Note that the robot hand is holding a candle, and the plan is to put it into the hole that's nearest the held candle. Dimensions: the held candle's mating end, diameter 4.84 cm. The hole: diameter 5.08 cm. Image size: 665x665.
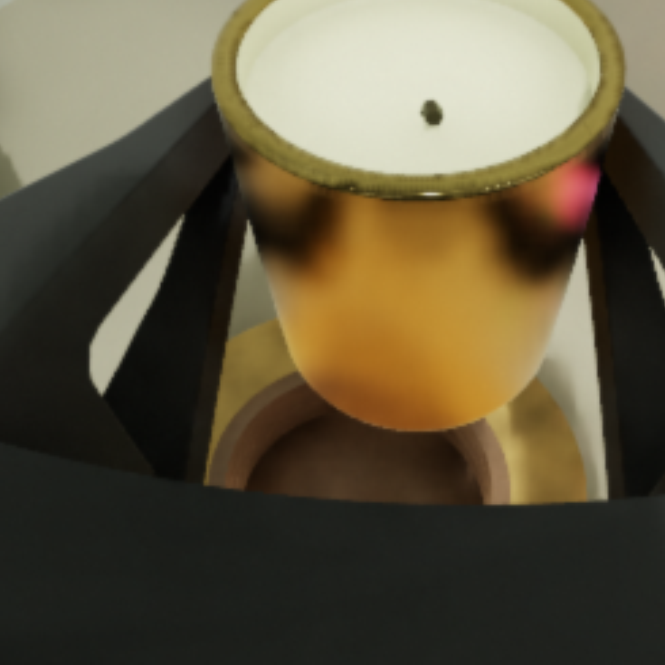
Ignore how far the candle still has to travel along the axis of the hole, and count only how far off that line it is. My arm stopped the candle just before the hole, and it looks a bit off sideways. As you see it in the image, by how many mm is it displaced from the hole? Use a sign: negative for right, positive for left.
-12.4 mm
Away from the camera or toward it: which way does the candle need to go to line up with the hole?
toward
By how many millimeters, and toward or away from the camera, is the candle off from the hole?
21.0 mm away from the camera.
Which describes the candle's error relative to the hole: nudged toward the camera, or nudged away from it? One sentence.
It's nudged away from the camera.
